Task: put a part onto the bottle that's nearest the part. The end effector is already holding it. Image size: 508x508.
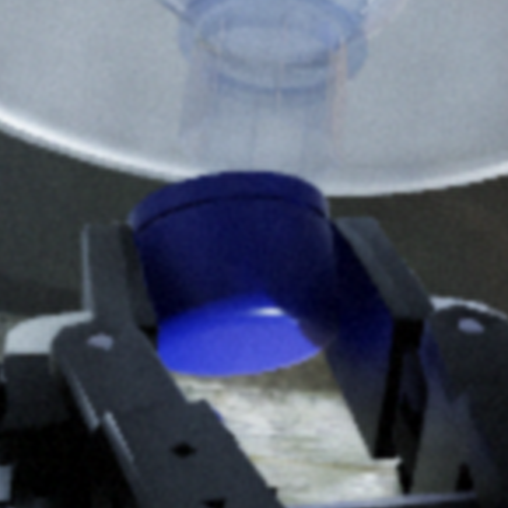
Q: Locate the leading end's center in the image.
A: x=227, y=218

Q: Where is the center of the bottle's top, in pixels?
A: x=259, y=153

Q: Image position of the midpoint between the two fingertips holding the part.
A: x=227, y=272

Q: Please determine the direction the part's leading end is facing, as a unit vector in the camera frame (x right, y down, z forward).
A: [-0.03, -0.86, 0.51]

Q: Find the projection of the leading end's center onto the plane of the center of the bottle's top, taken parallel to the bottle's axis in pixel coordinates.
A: x=234, y=165

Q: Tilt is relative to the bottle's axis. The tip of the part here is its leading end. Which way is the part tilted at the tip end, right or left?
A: Left

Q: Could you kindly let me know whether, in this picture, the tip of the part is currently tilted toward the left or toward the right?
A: The tip is tilted toward the left.

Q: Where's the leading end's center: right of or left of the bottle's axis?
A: Left

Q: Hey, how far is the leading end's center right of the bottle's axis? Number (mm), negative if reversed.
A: -4

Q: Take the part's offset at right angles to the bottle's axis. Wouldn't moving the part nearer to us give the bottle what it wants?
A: Yes

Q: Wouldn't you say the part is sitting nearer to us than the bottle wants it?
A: No

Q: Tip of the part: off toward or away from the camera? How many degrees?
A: Away, 1.9°

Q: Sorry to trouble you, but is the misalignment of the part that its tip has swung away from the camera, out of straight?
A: Yes

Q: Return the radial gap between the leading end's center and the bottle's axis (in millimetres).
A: 6
